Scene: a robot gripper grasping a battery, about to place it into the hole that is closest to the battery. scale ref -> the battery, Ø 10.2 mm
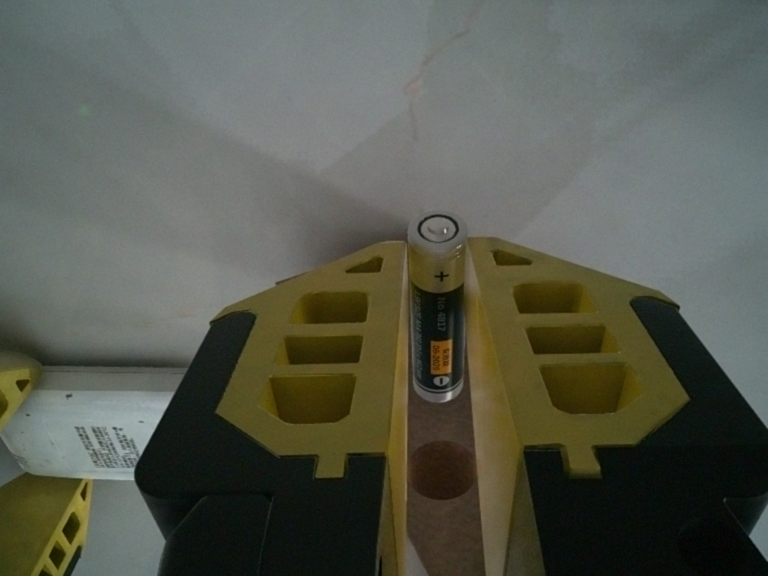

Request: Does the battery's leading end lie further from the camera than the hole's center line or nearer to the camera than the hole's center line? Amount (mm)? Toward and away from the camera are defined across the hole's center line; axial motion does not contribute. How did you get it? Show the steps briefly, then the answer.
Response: Leading end at (438, 384), hole at (441, 469)
Gap along the axis ≈ 25.1 mm
Pushed straight in, it lands at (441, 457)
Its miss has a component of 11.7 px further from the camera
Scale that way ≈ 3.7 px/mm
Offset = 11.7 / 3.7 = 3.2 mm
So: further, 3.2 mm
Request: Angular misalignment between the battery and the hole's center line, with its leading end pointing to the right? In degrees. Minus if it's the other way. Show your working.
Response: Leading end at (438, 384)
30 mm back along its center line: (438, 284)
If it were straight, that would be at (432, 274)
The difference has a component of 4.8 px to the right
At about 5.56 px/mm, that's 4.8 / 5.56 = 0.9 mm
Its rear end leans asin(0.9 / 30) = 2° that way, so its leading end points to the left
So: -2
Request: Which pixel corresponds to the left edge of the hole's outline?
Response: (405, 470)
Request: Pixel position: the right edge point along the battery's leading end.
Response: (463, 383)
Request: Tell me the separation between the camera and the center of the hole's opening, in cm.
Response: 18.8 cm
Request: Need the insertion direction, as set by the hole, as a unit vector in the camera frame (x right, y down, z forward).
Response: [0.08, 0.74, 0.67]
